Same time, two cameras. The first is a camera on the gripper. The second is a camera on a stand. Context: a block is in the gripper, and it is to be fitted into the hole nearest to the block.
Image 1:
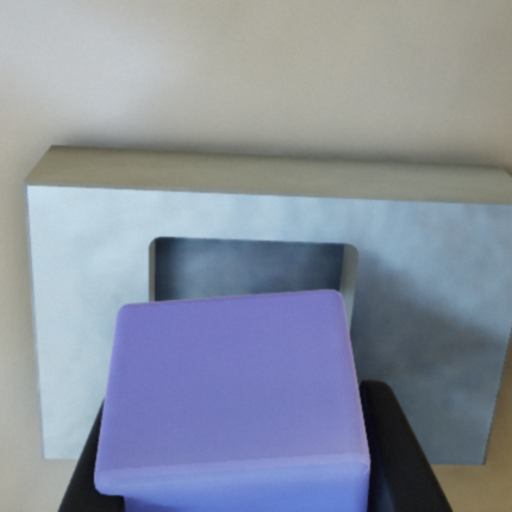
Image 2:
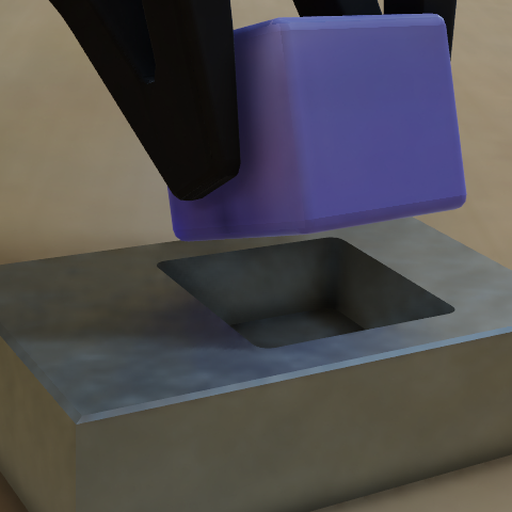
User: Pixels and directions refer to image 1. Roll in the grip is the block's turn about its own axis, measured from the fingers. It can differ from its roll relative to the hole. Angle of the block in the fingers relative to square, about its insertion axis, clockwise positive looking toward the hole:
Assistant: -8°

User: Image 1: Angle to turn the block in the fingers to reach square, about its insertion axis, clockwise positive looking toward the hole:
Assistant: +8°

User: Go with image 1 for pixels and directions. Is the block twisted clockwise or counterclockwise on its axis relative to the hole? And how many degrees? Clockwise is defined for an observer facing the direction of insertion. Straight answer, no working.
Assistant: 8° counterclockwise

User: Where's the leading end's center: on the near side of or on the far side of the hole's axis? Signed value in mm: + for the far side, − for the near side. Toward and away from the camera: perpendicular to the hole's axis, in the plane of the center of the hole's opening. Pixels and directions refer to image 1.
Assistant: -0.6

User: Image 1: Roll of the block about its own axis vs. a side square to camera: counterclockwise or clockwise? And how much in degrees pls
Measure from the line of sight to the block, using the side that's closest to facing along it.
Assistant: 4° counterclockwise

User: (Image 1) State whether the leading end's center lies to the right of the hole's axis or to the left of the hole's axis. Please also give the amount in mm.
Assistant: 1.8 mm left

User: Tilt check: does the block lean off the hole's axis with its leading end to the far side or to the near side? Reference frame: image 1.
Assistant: Near side

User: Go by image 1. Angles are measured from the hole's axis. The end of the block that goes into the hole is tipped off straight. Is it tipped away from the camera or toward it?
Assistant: toward

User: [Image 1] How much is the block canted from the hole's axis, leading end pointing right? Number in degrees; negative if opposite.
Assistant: 1

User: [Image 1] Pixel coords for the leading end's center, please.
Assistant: x=238, y=366

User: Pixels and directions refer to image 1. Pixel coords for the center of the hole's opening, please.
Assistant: x=249, y=338

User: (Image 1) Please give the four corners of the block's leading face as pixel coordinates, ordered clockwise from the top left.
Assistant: x=115, y=298, x=342, y=282, x=339, y=422, x=153, y=435

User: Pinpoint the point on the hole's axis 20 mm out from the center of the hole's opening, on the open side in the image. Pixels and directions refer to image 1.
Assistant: x=254, y=417

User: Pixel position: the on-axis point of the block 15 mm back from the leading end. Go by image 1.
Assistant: x=240, y=461

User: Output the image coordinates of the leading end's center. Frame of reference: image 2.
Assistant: x=320, y=225

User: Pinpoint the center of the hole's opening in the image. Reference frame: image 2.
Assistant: x=303, y=286

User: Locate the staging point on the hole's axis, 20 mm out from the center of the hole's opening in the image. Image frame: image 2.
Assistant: x=311, y=144

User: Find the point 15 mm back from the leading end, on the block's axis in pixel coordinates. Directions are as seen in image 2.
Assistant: x=306, y=114

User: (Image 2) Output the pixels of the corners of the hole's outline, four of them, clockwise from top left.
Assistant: x=151, y=262, x=337, y=235, x=460, y=311, x=260, y=350

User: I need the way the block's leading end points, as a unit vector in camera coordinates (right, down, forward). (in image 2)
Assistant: [0.12, 0.99, 0.03]

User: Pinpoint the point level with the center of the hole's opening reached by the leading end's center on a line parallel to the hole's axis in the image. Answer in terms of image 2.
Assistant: x=316, y=285

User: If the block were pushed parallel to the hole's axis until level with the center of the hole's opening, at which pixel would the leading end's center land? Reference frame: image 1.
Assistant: x=237, y=335
